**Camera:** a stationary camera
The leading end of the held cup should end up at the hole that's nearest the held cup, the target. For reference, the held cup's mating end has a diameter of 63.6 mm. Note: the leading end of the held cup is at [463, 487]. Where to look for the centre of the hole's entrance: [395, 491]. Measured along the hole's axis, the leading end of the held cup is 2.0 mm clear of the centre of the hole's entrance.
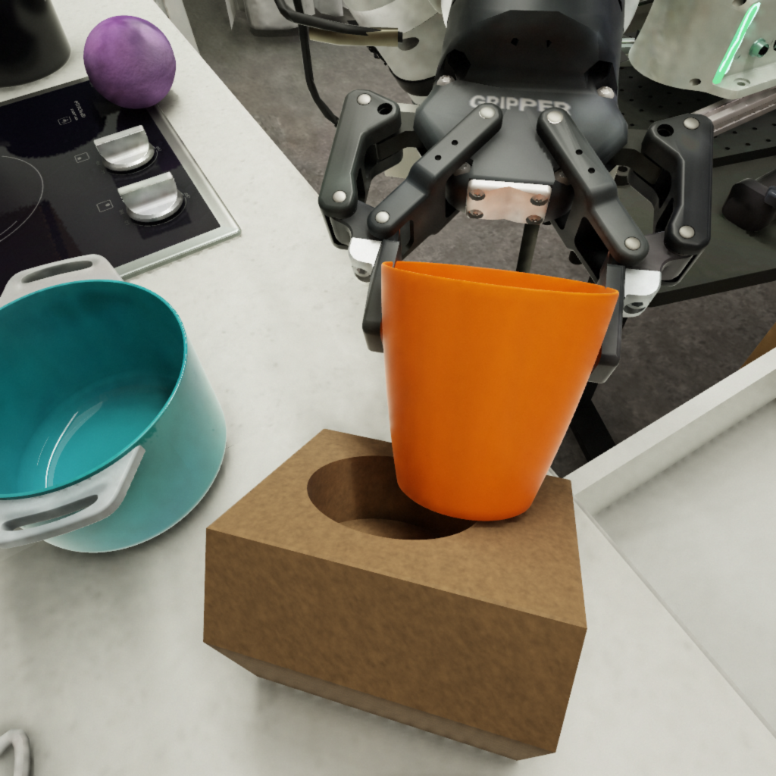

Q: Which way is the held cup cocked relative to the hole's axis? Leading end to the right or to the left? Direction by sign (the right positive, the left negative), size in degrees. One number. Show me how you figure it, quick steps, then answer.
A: Leading end at [463, 487]
50 mm back along its center line: [483, 359]
If it were straight, that would be at [485, 359]
The difference has a component of 1.3 px to the left
At about 2.88 px/mm, that's 1.3 / 2.88 = 0.5 mm
Its tail end leans asin(0.5 / 50) = 1° that way, so its leading end points to the right
So: +1

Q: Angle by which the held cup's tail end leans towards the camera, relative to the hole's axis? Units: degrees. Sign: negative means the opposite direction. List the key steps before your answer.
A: Leading end at [463, 487]
50 mm back along its center line: [483, 359]
If it were straight, that would be at [485, 359]
The difference has a component of 0.1 px further from the camera
At about 0.62 px/mm, that's 0.1 / 0.62 = 0.2 mm
Its tail end leans asin(0.2 / 50) = 0° that way
So: 0

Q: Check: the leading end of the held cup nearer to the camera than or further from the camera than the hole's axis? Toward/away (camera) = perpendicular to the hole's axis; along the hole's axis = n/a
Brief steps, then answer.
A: Leading end at [463, 487], hole at [395, 491]
Gap along the axis ≈ 2.0 mm
Pushed straight in, it lands at [462, 492]
Its miss has a component of 10.2 px further from the camera
Scale that way ≈ 1.2 px/mm
Offset = 10.2 / 1.2 = 8.5 mm
So: Further
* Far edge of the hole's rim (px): [404, 458]
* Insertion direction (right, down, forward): [-0.11, 0.95, 0.28]
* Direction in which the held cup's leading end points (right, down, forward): [-0.10, 0.96, 0.28]
